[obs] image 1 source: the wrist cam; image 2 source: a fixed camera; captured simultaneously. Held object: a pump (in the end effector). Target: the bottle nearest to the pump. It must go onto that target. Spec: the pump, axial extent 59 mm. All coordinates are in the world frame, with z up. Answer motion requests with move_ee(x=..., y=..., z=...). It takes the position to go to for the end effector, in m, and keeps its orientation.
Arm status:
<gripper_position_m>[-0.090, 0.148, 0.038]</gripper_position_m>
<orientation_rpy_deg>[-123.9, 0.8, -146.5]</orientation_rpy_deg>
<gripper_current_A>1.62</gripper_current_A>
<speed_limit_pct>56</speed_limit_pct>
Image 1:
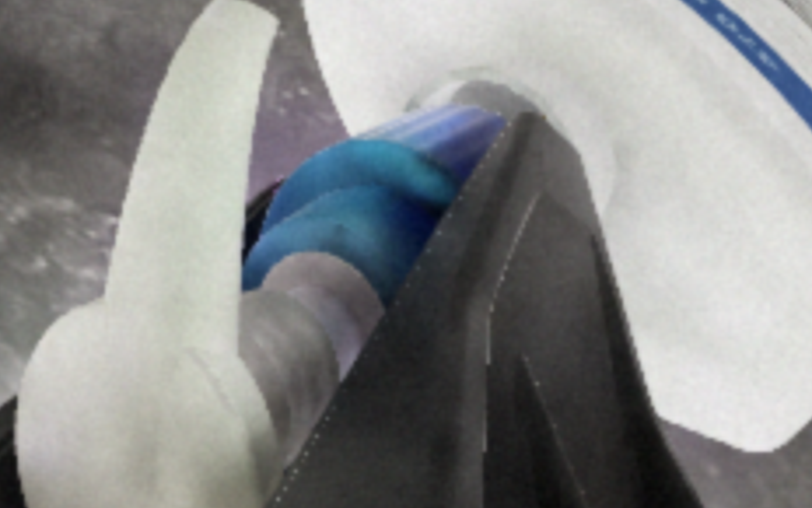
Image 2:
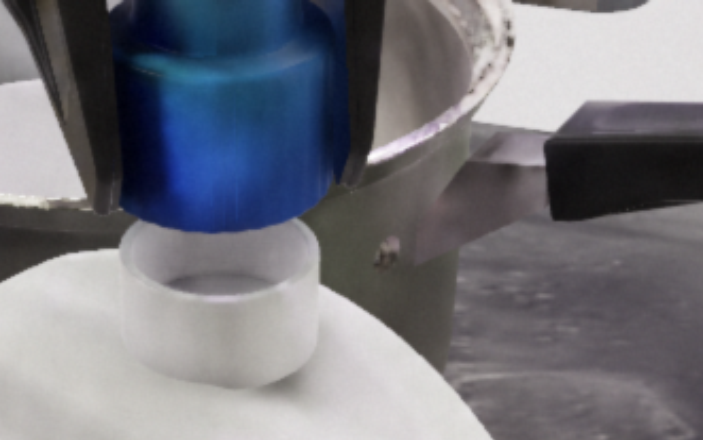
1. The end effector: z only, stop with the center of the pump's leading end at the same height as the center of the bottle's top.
move_ee(x=-0.090, y=0.148, z=0.031)
